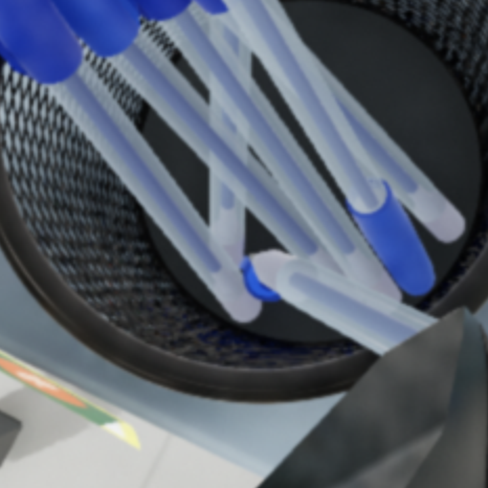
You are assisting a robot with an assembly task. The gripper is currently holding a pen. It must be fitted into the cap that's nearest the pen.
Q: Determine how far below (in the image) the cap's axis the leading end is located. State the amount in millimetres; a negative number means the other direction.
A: -3
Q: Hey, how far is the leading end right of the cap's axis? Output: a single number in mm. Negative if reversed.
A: -3
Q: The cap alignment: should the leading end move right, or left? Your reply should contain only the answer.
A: Right
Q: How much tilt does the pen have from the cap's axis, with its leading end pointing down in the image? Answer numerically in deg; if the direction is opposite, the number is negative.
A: -11
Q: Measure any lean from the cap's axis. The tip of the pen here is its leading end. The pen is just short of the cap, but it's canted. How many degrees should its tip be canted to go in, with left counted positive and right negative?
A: -21°
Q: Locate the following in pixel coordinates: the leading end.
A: (249,256)
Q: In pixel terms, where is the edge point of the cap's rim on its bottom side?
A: (267,296)
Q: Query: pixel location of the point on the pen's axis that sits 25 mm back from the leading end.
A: (297,280)
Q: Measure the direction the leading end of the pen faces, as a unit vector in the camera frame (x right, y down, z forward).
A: [-0.34, -0.05, 0.94]
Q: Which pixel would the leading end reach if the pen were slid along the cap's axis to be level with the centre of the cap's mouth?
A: (253,258)
